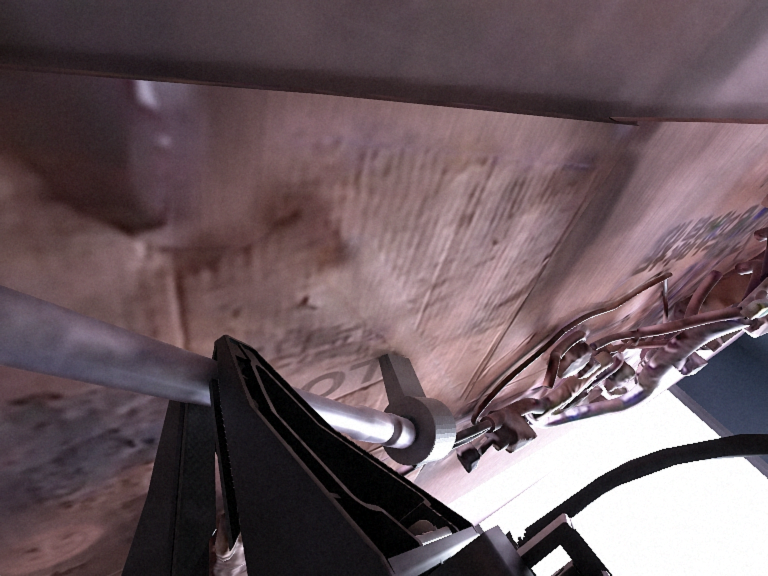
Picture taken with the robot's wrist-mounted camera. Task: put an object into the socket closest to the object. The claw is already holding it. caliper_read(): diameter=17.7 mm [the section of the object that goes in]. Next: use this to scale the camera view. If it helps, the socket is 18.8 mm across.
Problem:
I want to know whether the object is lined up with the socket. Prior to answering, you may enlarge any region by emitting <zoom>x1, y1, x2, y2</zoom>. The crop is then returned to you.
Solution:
<zoom>320, 350, 450, 480</zoom>
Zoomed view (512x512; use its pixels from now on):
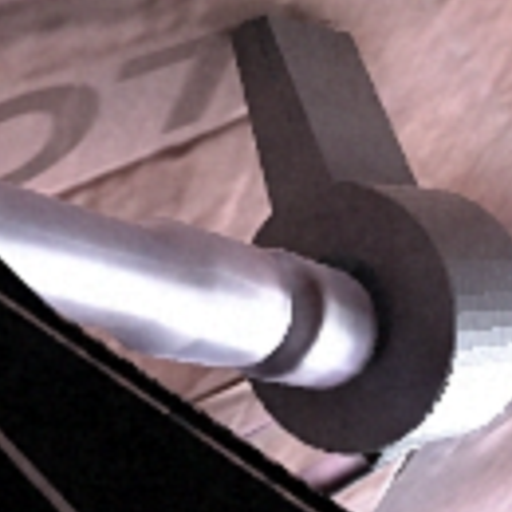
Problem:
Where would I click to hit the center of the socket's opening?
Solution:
(339, 315)
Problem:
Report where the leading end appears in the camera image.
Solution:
(324, 327)
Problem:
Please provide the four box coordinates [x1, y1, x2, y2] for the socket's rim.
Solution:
[289, 253, 392, 378]
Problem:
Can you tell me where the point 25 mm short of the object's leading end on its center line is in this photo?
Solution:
(271, 313)
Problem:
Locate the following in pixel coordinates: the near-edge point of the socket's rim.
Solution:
(392, 311)
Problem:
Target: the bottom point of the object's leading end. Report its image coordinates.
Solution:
(327, 388)
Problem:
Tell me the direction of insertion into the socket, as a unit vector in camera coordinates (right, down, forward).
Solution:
[0.54, 0.25, 0.80]
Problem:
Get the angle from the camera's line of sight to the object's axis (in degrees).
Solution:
18
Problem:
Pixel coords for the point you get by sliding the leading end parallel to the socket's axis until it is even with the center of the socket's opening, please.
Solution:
(334, 327)
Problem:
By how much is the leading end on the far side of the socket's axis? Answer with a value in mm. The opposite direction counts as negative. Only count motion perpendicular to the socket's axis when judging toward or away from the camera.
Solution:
1.0
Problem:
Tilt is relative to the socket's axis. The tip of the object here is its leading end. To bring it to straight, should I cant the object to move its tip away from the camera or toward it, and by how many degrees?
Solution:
Tip toward the camera, 13°
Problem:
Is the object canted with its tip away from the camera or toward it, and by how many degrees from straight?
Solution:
Tip away from the camera, 13°
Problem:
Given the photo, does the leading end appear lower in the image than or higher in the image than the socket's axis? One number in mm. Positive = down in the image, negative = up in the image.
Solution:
1.7
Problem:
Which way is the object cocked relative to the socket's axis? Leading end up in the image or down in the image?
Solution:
Down
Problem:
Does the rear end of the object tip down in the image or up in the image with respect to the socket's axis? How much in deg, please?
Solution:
6 deg up
